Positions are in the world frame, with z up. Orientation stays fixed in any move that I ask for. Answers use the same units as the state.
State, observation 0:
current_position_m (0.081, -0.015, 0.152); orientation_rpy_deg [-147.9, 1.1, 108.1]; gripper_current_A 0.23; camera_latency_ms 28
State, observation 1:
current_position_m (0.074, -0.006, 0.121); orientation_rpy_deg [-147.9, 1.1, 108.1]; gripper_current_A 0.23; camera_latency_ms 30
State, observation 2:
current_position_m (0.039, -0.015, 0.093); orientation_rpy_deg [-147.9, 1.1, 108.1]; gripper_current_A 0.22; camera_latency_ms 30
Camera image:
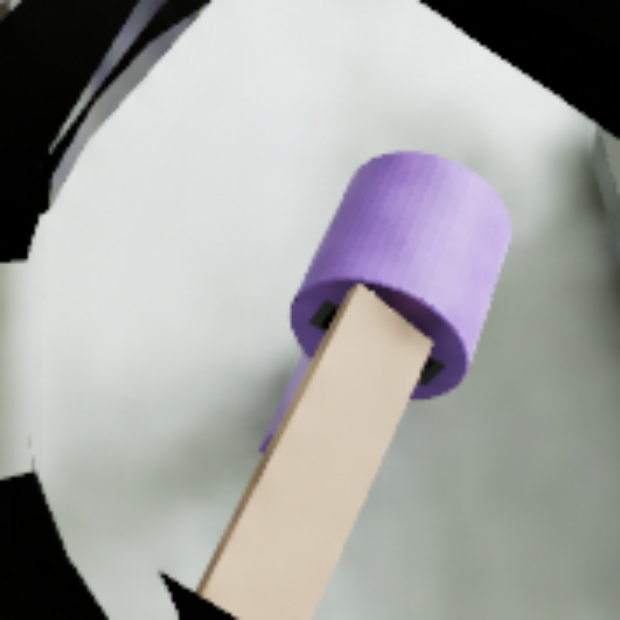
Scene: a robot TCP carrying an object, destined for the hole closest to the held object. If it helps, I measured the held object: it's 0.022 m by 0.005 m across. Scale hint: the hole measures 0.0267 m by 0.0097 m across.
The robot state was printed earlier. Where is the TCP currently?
(0.039, -0.015, 0.093)
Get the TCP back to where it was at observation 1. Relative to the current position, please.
(0.035, 0.009, 0.028)
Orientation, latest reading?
[-147.9, 1.1, 108.1]
